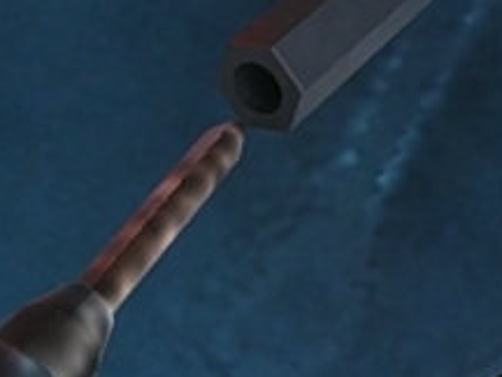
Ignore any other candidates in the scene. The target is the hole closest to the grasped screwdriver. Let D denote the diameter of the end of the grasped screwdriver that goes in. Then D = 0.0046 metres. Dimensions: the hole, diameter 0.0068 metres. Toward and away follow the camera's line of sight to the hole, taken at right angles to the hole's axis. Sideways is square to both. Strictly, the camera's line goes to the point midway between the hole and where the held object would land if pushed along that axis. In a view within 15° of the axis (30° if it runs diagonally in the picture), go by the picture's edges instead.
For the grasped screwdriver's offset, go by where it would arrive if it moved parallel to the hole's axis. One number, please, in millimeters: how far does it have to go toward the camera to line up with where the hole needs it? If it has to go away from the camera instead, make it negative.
-4.4 mm
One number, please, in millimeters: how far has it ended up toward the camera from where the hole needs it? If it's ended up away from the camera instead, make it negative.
+4.4 mm
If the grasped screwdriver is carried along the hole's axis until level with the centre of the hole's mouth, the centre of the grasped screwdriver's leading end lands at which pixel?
(288, 82)
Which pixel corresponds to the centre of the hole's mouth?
(257, 88)
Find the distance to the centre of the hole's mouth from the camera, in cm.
19.0 cm
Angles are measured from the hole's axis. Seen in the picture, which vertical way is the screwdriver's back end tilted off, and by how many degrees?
Down, 5°
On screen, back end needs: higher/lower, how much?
Higher, 5°
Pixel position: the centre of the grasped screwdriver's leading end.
(236, 128)
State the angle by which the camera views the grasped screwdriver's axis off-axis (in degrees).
40 degrees
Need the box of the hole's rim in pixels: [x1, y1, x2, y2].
[232, 62, 282, 114]
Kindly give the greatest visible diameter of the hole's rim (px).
59 px
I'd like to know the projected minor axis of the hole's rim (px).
41 px
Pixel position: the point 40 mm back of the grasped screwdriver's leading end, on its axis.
(52, 347)
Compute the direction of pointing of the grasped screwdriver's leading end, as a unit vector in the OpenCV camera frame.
[0.39, -0.57, 0.73]
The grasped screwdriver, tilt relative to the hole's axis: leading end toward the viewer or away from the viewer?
away
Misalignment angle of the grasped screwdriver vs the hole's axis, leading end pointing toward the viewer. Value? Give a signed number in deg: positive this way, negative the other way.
-7
